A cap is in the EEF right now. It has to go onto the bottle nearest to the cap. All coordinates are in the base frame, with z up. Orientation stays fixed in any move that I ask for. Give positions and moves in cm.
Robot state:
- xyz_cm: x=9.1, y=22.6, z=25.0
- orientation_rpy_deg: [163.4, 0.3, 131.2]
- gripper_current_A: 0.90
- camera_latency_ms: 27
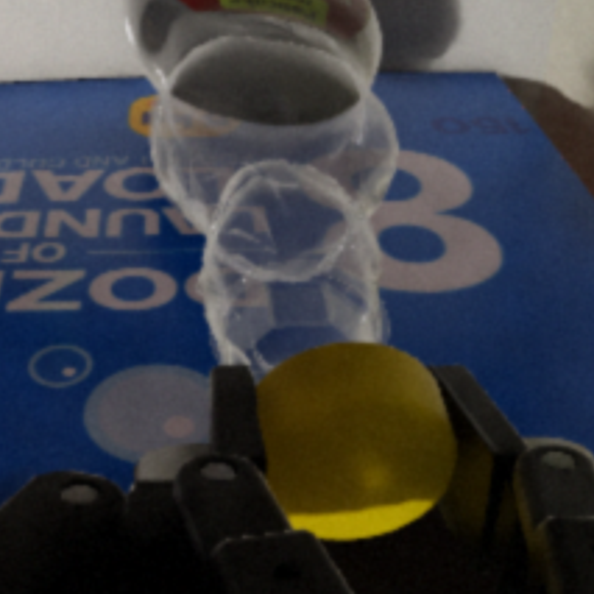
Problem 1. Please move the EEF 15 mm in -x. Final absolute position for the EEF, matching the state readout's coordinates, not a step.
x=7.6, y=22.6, z=25.0
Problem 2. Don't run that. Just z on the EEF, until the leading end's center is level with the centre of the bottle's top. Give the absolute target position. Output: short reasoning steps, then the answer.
Now at x=9.1, y=22.6, z=25.0
Move by x=0.0, y=0.0, z=-1.1
x: 9.1 + 0.0 = 9.1
y: 22.6 + 0.0 = 22.6
z: 25.0 - 1.1 = 23.9
=> x=9.1, y=22.6, z=23.9
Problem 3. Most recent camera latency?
27 ms
